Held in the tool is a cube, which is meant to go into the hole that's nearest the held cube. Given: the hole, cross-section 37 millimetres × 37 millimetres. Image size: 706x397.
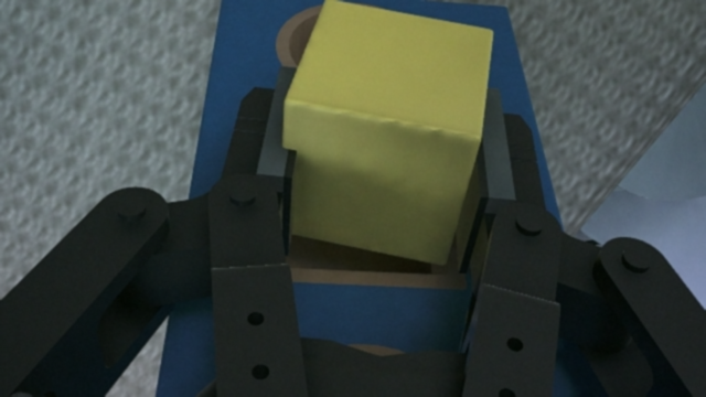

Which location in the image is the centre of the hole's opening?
(360, 206)

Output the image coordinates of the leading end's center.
(375, 191)

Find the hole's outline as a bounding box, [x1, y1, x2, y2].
[274, 144, 448, 275]

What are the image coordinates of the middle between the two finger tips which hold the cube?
(383, 126)

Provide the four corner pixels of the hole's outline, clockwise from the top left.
(282, 144), (433, 153), (448, 275), (274, 267)

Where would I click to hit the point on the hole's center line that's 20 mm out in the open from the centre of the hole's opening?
(370, 142)

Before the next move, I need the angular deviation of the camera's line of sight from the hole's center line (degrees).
42

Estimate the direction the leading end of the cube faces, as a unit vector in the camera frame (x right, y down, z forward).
[-0.09, 0.69, 0.72]

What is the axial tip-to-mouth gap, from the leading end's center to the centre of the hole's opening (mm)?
2.6

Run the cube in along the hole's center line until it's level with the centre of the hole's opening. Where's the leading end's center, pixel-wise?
(374, 199)

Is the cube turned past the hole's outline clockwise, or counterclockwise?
clockwise

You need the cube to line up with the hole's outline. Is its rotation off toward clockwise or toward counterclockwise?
It's off toward clockwise.

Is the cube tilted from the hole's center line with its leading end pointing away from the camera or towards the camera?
towards

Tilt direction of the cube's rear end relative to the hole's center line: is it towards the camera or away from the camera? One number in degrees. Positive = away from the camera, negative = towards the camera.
2

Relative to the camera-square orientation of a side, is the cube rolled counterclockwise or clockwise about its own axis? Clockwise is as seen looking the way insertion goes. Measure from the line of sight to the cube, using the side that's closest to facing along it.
clockwise

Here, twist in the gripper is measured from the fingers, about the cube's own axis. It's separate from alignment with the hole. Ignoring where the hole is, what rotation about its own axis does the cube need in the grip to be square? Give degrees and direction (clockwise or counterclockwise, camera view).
8° counterclockwise

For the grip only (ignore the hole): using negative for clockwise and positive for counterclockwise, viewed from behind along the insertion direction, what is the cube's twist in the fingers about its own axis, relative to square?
-8°

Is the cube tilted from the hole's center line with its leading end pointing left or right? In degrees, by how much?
0°

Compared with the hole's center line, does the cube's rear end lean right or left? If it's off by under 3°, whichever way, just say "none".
none

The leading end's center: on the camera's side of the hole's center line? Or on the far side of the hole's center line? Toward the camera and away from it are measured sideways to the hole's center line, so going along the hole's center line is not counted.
far side
